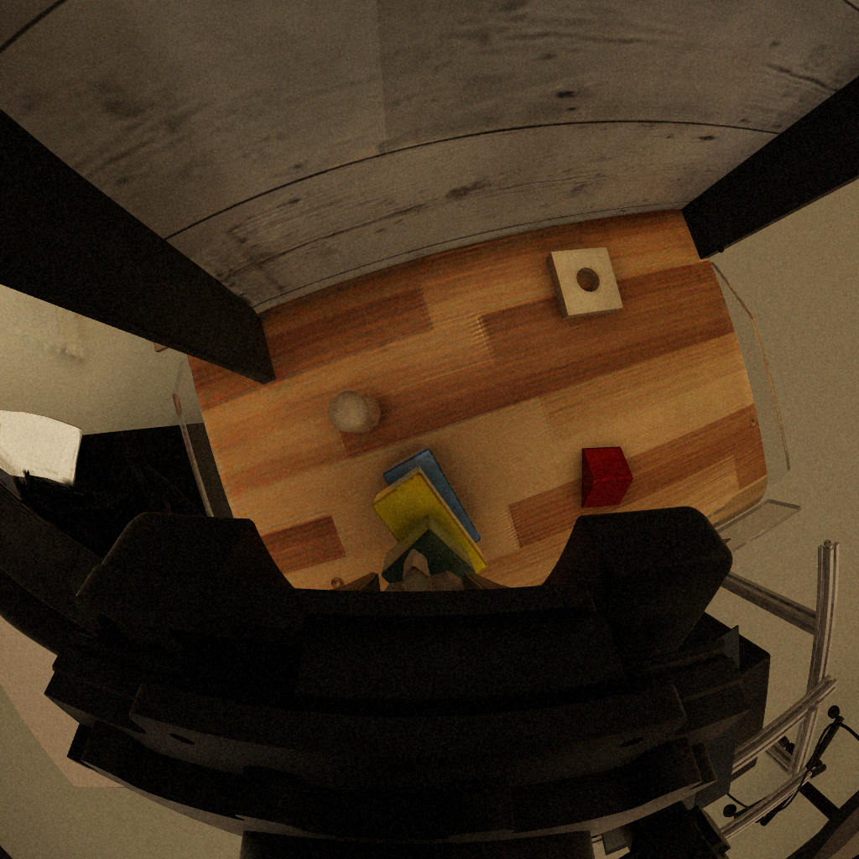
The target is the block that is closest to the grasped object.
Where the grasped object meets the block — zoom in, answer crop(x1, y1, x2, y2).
crop(320, 480, 500, 660)
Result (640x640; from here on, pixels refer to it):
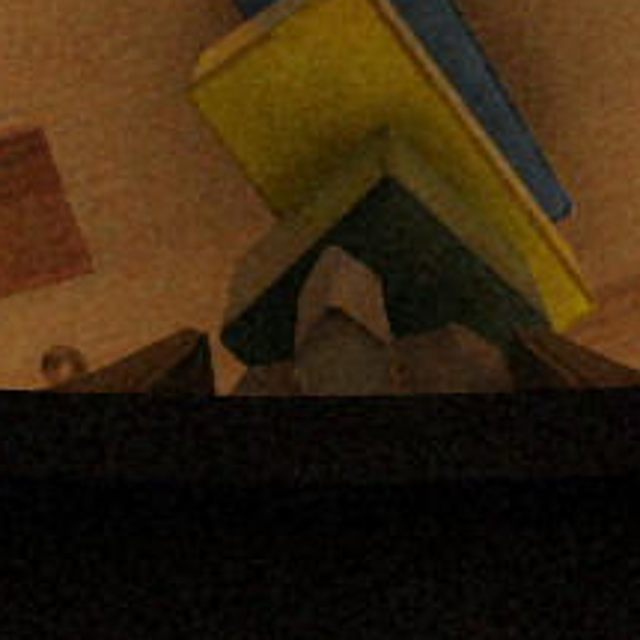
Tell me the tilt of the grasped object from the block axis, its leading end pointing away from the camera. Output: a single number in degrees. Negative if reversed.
3
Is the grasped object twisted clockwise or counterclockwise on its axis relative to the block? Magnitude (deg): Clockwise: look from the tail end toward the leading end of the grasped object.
Counterclockwise, 12°
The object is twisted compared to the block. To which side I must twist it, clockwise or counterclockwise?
Clockwise
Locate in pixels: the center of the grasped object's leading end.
[359, 382]
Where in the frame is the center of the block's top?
[388, 339]
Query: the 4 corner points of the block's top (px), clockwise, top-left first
[213, 342], [389, 174], [561, 333], [387, 493]
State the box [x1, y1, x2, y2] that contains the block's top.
[213, 174, 561, 493]
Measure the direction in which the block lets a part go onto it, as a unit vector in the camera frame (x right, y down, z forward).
[-0.04, -0.02, 1.00]
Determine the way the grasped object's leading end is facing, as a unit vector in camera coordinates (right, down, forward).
[-0.03, 0.04, 1.00]
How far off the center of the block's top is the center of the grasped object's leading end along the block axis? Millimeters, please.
6.9 mm
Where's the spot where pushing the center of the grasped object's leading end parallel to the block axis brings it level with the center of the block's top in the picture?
[358, 360]
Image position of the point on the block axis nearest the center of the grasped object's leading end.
[390, 361]
